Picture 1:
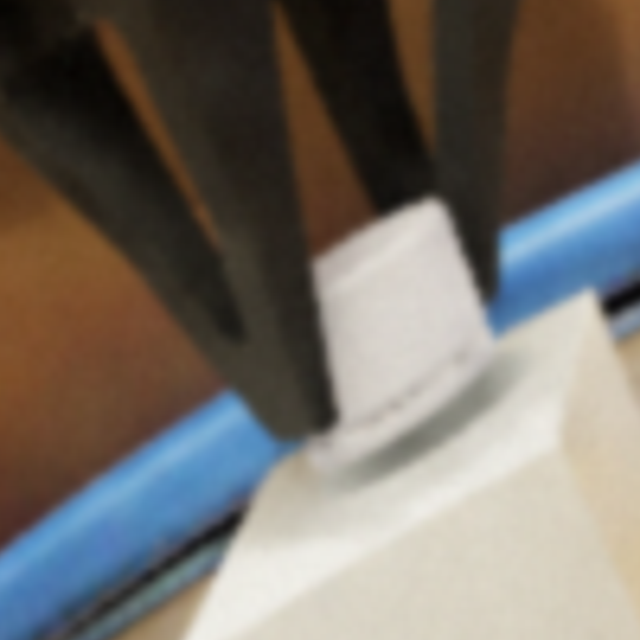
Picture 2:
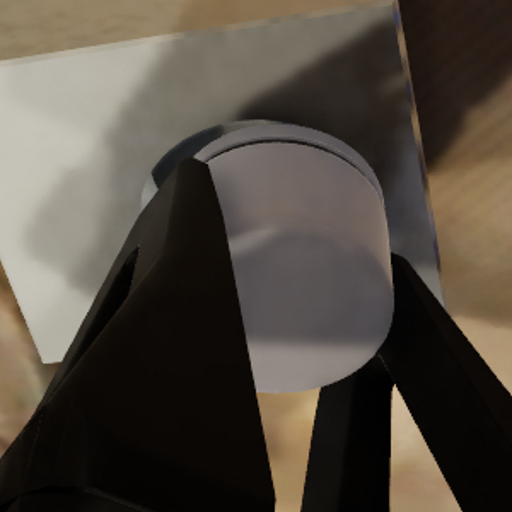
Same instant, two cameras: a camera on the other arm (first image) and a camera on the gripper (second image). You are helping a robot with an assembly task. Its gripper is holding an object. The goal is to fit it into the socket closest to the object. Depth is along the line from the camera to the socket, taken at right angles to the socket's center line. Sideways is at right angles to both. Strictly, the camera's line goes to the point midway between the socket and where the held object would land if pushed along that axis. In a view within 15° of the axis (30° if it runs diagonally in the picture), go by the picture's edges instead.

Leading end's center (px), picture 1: (404, 404)
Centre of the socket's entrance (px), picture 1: (425, 419)
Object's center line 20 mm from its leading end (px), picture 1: (348, 266)
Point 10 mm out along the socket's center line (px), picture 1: (397, 350)
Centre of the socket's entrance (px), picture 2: (259, 215)
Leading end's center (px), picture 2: (278, 207)
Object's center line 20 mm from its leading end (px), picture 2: (276, 308)
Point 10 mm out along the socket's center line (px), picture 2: (258, 262)
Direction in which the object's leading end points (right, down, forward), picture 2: [0.02, -0.51, 0.86]
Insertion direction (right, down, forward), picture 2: [0.01, -0.51, 0.86]
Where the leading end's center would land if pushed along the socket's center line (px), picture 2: (278, 196)
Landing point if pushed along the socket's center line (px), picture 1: (411, 421)
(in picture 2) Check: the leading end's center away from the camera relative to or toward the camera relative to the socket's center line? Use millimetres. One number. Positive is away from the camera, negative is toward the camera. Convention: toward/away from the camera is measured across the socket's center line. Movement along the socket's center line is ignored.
-3.6
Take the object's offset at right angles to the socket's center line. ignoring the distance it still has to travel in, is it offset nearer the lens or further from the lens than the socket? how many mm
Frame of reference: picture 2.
nearer the lens, 3.6 mm
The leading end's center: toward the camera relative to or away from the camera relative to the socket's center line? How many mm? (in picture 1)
Away, 4.1 mm
